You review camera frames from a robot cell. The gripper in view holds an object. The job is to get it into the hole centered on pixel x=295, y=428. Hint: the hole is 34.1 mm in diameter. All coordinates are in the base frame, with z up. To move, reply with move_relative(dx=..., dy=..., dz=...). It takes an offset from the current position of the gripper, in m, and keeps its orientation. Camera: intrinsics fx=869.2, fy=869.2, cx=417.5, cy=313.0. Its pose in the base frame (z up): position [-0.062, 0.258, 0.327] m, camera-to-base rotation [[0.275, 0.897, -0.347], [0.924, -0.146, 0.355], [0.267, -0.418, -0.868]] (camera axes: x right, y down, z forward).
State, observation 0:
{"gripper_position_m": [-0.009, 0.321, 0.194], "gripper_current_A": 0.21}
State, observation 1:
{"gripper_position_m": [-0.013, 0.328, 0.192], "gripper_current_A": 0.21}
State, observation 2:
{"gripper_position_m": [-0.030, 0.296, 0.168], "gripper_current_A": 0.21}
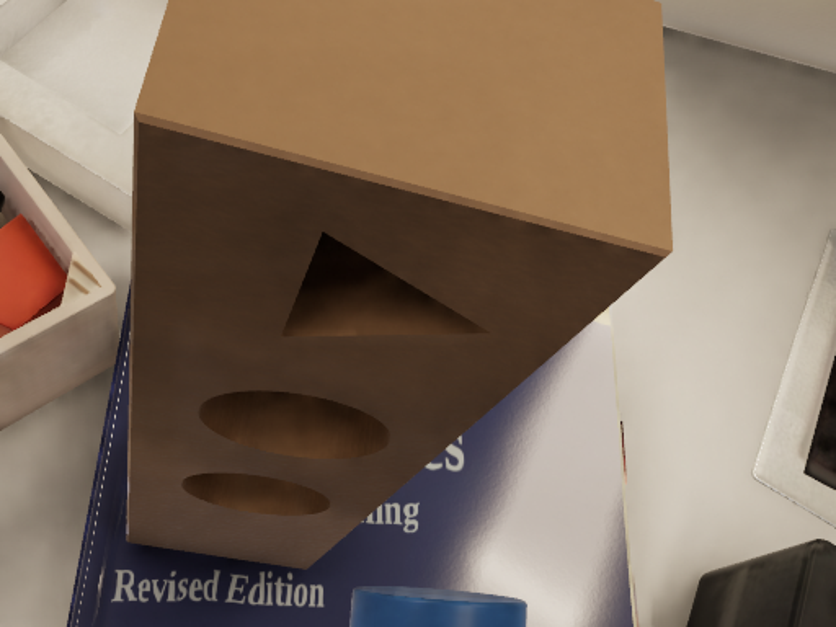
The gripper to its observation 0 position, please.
move_relative(dx=0.021, dy=0.025, dz=0.026)

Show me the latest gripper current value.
0.21 A
